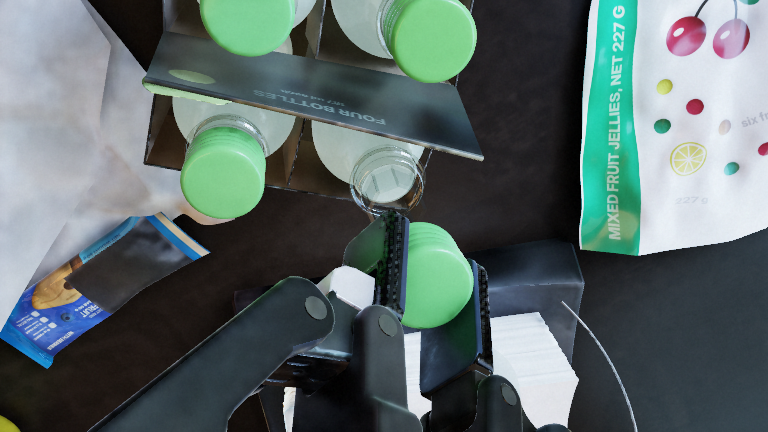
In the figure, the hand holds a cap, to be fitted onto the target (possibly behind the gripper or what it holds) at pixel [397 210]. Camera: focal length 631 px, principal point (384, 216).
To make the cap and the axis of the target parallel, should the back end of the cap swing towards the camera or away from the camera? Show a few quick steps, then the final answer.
If it were straight, the cap would be seen about 35° from end-on
It's seen about 30° from end-on
Its back end leans 35 - 30 = 5° towards the camera, so its leading end points away from the camera
Final answer: Away
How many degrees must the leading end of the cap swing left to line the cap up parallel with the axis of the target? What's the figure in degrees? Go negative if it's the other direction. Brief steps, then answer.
Leading end at (414, 260)
10 mm back along its center line: (422, 276)
If it were straight, that would be at (421, 280)
The difference has a component of 2.6 px right
At about 3.62 px/mm, that's 2.6 / 3.62 = 0.7 mm
Its back end leans asin(0.7 / 10) = 4° that way, so its leading end points left
Final answer: -4
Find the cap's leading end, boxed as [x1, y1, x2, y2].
[371, 220, 456, 299]
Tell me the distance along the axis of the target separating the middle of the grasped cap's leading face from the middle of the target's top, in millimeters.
30.7 mm
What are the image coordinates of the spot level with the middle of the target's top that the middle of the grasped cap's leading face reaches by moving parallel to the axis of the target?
(397, 209)
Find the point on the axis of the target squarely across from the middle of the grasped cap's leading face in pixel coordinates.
(414, 261)
